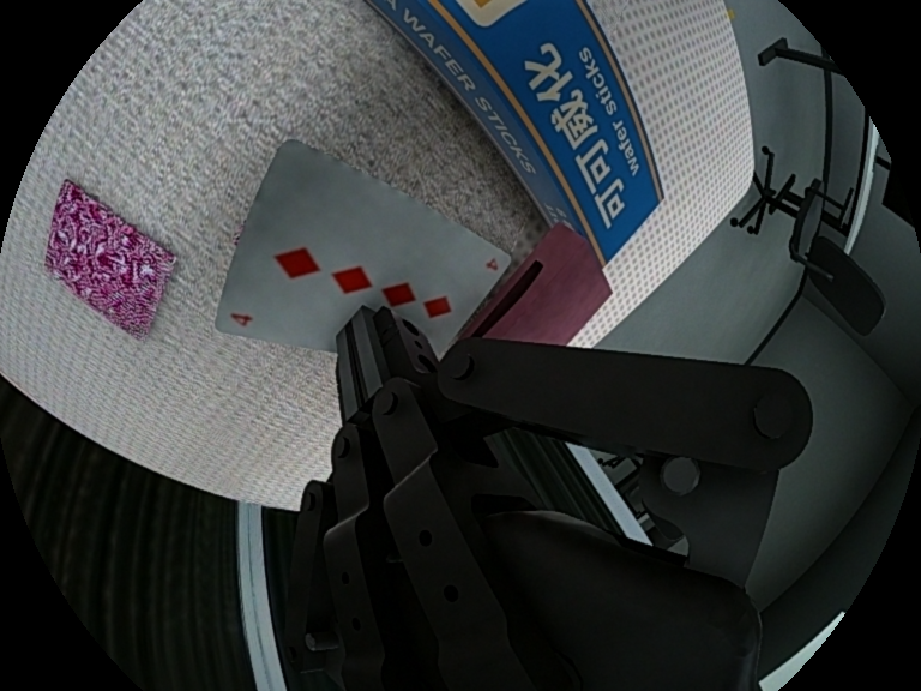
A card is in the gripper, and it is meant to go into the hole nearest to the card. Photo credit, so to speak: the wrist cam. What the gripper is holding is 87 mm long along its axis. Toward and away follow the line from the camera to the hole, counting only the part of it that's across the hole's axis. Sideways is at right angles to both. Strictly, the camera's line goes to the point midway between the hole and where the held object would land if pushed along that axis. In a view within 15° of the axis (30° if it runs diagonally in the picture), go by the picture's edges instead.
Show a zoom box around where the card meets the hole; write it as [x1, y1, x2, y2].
[150, 140, 570, 560]
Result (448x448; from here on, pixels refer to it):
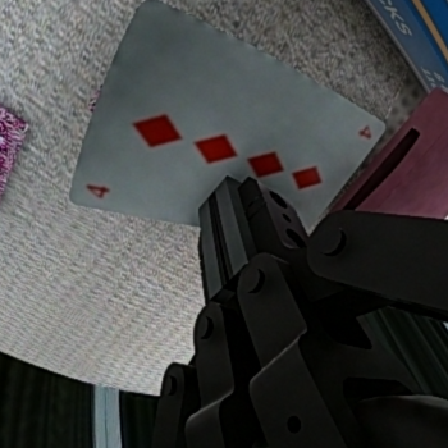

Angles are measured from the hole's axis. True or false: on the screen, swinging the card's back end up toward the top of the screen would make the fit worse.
False

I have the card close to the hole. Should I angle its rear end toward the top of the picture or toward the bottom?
Top

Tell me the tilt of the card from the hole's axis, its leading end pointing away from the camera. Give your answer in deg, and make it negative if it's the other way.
-6

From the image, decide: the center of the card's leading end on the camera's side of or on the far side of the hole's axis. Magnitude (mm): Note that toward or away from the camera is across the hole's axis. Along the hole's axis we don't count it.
8 mm to the far side

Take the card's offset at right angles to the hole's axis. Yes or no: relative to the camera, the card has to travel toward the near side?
Yes

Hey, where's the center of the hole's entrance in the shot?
[362, 195]

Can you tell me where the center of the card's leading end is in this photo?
[341, 187]

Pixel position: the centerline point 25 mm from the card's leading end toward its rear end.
[290, 170]

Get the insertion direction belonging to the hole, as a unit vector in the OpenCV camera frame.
[0.57, 0.18, 0.80]

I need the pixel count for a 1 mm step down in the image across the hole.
2.8

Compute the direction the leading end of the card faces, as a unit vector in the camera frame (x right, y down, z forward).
[0.66, 0.15, 0.73]

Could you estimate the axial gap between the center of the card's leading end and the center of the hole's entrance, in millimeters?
3

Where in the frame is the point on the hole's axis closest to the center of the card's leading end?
[357, 193]

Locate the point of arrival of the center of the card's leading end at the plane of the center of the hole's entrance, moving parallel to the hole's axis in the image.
[346, 189]

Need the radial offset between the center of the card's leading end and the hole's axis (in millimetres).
8
